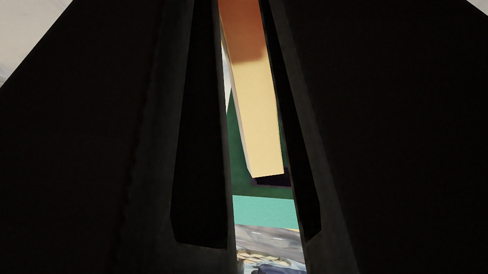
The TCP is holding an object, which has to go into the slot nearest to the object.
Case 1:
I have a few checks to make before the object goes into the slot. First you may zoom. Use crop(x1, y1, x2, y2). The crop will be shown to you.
crop(200, 80, 340, 220)
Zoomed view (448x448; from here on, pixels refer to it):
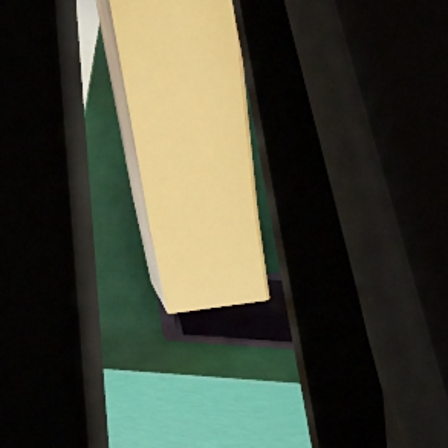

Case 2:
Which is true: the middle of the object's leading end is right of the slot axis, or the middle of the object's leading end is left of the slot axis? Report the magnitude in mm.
1.8 mm left

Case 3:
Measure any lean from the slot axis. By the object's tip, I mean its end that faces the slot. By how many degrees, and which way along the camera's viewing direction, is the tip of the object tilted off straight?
6° toward the camera

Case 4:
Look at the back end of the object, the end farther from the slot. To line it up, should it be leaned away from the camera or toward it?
Toward it

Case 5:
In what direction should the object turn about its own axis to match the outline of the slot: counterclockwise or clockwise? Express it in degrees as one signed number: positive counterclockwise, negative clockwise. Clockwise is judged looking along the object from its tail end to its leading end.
-12

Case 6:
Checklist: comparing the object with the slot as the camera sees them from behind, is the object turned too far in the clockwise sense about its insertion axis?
No

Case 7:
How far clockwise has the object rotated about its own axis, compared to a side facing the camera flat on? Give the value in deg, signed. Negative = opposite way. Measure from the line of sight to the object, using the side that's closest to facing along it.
3
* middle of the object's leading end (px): x=209, y=291
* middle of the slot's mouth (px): x=231, y=307
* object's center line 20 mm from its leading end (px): x=188, y=173
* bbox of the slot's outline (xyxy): [167, 273, 302, 341]
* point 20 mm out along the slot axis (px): x=216, y=215
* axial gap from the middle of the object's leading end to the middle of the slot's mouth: 4.5 mm
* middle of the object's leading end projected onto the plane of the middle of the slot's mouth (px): x=213, y=310
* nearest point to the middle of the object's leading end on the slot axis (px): x=228, y=288
